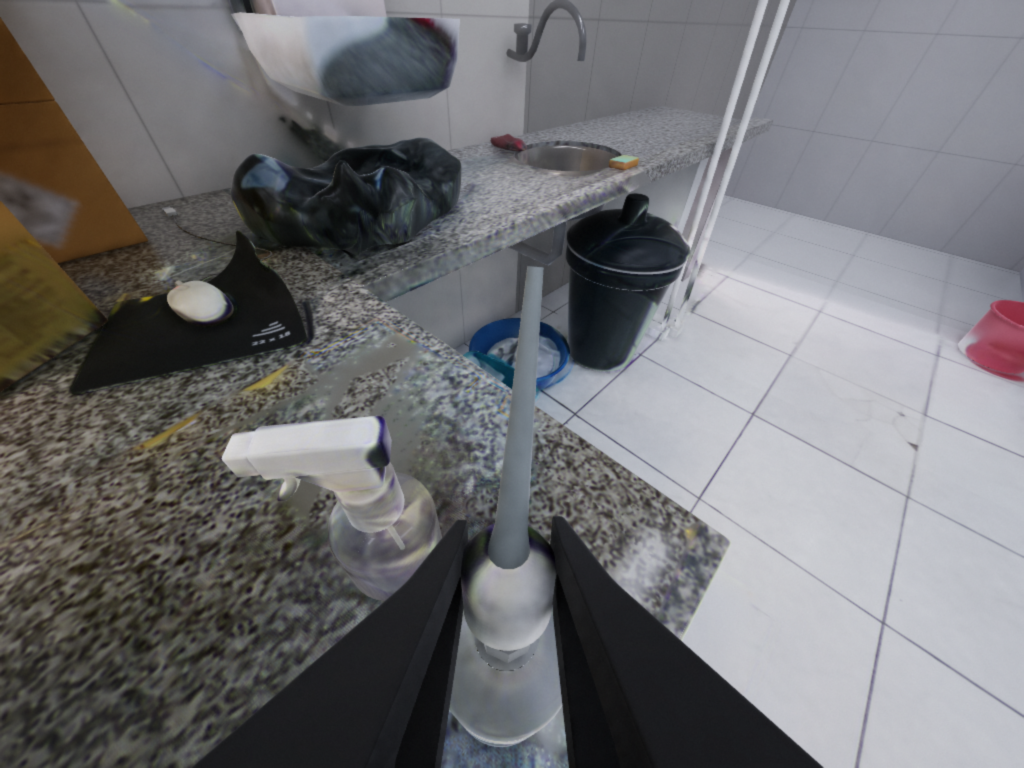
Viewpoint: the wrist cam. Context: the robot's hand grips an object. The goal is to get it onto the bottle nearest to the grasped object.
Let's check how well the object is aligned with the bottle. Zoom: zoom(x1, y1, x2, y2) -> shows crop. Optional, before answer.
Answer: zoom(370, 350, 690, 670)
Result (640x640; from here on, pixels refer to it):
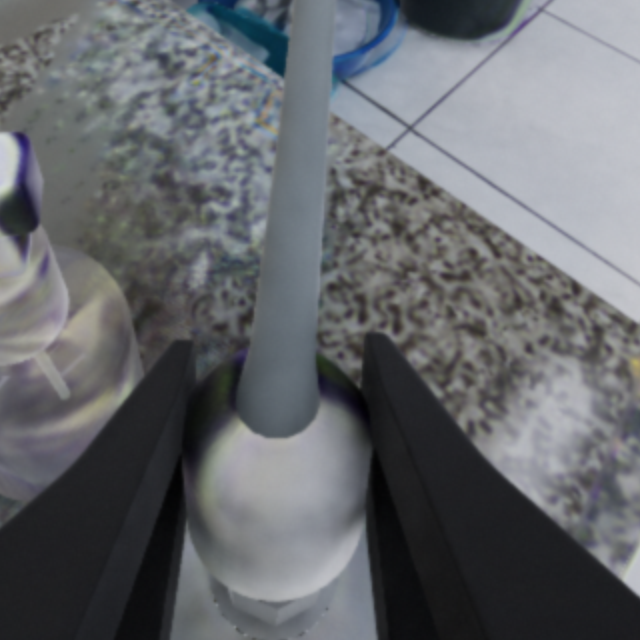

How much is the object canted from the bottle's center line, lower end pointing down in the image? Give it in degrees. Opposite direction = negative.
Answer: 14

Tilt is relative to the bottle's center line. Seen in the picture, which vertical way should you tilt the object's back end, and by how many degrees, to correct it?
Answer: Down, 14°

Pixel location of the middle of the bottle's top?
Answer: (276, 535)

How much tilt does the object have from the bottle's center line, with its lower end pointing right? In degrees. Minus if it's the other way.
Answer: 1

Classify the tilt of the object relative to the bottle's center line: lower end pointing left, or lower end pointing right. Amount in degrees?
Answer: right, 1°

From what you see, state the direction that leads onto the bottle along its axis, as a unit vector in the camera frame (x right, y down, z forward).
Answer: [-0.04, 0.71, 0.71]

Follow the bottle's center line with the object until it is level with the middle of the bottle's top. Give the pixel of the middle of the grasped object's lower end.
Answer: (271, 546)

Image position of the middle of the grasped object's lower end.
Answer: (275, 503)

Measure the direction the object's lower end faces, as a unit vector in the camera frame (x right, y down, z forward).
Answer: [-0.02, 0.86, 0.51]

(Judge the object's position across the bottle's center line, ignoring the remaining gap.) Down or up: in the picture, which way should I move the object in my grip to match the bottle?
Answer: up

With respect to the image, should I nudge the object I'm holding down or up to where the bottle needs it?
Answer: up

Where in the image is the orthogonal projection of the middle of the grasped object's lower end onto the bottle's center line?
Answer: (280, 490)

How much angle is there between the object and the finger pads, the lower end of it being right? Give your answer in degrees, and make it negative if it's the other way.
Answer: 0
